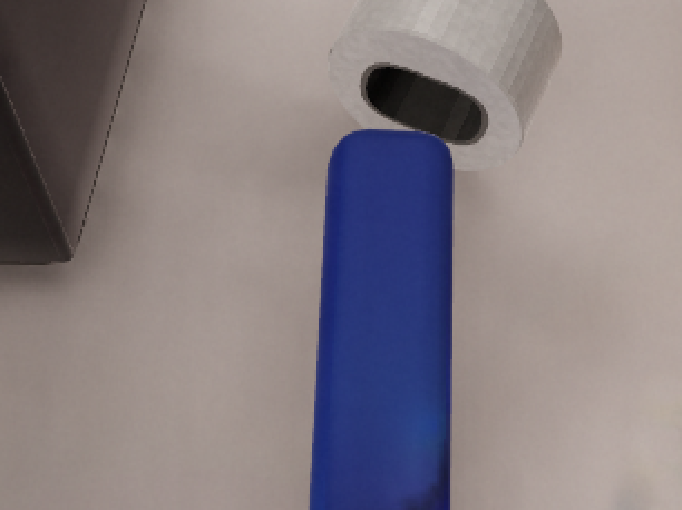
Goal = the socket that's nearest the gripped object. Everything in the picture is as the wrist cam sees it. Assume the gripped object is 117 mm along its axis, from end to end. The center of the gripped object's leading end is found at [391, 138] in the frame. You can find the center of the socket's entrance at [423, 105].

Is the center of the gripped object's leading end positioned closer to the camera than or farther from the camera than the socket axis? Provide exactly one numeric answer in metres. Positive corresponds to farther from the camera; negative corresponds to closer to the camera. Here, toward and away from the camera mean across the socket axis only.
-0.0023

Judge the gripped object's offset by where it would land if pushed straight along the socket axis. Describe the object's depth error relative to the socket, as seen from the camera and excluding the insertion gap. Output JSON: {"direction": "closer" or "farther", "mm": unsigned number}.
{"direction": "closer", "mm": 2.3}

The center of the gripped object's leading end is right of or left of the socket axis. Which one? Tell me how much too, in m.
Left, 0.0021 m

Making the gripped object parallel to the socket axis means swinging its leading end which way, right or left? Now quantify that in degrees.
Right, 21°
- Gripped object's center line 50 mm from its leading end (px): [381, 456]
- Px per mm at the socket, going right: 6.4
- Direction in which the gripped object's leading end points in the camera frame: [0.01, -0.93, 0.36]
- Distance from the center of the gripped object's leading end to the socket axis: 0.0032 m
